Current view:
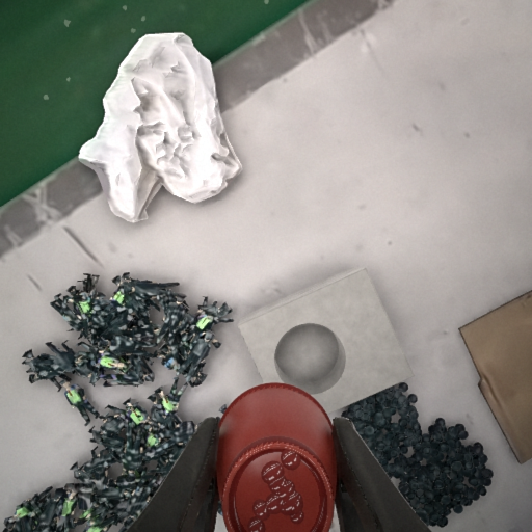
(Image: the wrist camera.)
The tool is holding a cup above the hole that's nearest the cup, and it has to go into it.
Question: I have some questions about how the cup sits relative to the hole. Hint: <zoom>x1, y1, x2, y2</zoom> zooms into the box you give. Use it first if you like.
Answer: <zoom>130, 212, 450, 532</zoom>
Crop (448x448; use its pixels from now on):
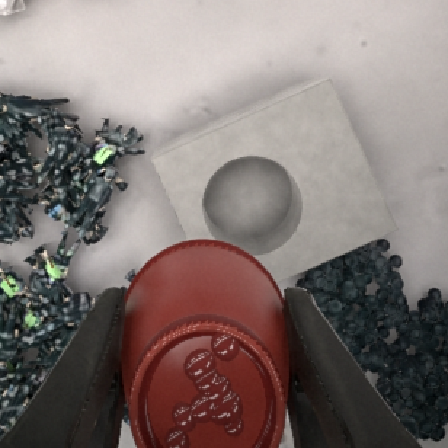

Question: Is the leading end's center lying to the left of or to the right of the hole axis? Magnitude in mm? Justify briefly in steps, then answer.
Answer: Leading end at (203, 327), hole at (252, 205)
Gap along the axis ≈ 86.7 mm
Pushed straight in, it lands at (200, 209)
Its miss has a component of 51.2 px left
Scale that way ≈ 2.33 px/mm
Offset = 51.2 / 2.33 = 22.0 mm
Answer: Left, 22.0 mm

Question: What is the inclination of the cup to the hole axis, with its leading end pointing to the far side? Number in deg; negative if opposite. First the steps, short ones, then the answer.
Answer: If it were straight, the cup would be seen about 30° from end-on
It's seen about 20° from end-on
Its rear end leans 30 - 20 = 10° to the near side, so its leading end points to the far side
Answer: 10

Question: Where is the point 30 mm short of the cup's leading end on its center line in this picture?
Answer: (206, 401)

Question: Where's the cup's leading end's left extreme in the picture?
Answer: (120, 346)

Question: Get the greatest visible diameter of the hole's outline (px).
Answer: 100 px

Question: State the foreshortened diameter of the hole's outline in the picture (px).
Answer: 99 px

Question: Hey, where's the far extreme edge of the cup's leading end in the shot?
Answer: (223, 421)

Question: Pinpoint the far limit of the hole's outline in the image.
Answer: (262, 254)

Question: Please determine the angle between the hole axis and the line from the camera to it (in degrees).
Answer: 18 deg

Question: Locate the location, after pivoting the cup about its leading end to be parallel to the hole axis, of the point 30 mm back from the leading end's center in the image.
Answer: (206, 438)
